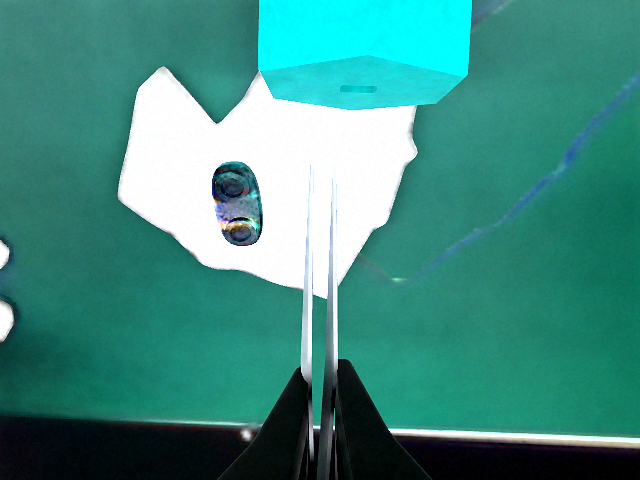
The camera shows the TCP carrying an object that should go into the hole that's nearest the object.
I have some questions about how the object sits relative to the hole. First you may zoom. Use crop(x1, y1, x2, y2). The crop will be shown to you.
crop(210, 30, 500, 320)
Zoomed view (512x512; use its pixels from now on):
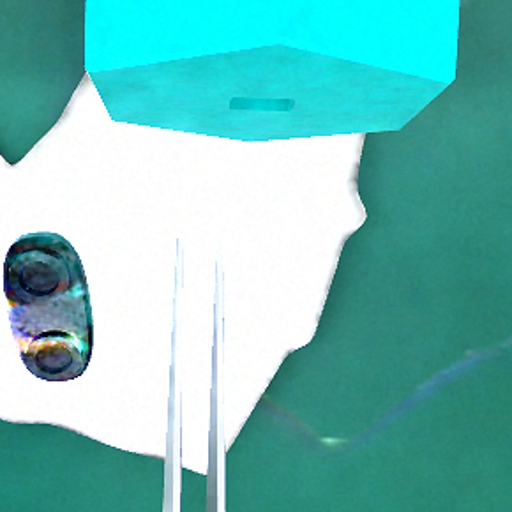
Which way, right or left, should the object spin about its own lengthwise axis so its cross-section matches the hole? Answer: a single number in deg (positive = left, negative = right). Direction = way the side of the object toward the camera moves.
14
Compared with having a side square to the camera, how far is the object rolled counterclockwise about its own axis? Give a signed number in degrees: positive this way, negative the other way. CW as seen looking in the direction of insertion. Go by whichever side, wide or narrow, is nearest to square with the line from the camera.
-13
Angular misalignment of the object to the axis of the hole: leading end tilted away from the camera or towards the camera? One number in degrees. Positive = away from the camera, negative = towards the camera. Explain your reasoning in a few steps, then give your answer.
Leading end at (200, 238)
30 mm back along its center line: (194, 472)
If it were straight, that would be at (192, 472)
The difference has a component of 0.3 px towards the camera
At about 1.64 px/mm, that's 0.3 / 1.64 = 0.2 mm
Its rear end leans asin(0.2 / 30) = 0° that way
Answer: 0
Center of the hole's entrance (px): (261, 104)
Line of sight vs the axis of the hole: 76°
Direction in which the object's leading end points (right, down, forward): [0.02, -1.00, -0.07]
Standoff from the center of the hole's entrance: 16.6 mm
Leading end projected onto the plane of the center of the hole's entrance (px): (204, 104)
